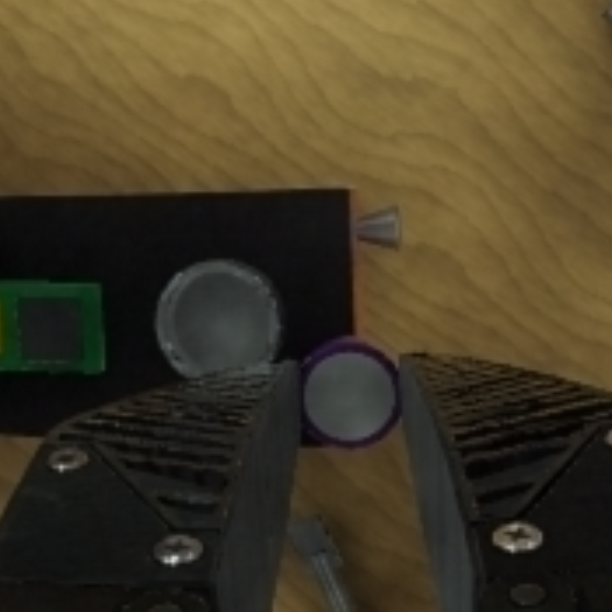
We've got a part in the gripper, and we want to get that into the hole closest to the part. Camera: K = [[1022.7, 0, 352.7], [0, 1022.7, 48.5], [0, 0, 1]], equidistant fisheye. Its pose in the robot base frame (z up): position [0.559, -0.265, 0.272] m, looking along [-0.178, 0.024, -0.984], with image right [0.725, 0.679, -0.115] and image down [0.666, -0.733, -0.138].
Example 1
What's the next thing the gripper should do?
Swing the part's back end 6 deg left and 3 deg down in the image, pivoting on its leading end. Move the part 24 mm left and 10 mm up in the image. Then slide it straight in.
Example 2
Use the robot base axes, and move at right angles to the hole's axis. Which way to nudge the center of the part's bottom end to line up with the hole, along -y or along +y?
-y
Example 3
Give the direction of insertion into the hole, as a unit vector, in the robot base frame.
[0.00, 0.00, -1.00]
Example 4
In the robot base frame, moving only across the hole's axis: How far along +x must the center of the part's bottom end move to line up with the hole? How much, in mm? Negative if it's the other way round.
-24
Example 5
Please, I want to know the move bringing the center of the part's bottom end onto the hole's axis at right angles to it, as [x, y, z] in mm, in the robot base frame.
[-24.5, -9.4, 0.0]
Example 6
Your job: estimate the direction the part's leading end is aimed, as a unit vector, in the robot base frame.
[-0.05, -0.11, -0.99]
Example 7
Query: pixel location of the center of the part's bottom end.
(349, 387)
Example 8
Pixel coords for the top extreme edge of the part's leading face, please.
(349, 336)
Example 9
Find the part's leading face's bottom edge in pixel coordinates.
(349, 438)
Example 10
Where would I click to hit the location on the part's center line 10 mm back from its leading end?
(349, 396)
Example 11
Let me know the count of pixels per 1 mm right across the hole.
5.4
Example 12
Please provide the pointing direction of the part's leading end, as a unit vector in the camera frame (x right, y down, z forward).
[0.01, 0.19, 0.98]
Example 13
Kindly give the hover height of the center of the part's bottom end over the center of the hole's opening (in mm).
4 mm
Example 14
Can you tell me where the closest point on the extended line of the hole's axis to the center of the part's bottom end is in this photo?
(211, 327)
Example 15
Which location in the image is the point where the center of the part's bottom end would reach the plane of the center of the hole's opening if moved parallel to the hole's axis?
(352, 383)
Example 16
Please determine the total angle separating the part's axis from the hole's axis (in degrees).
7 deg
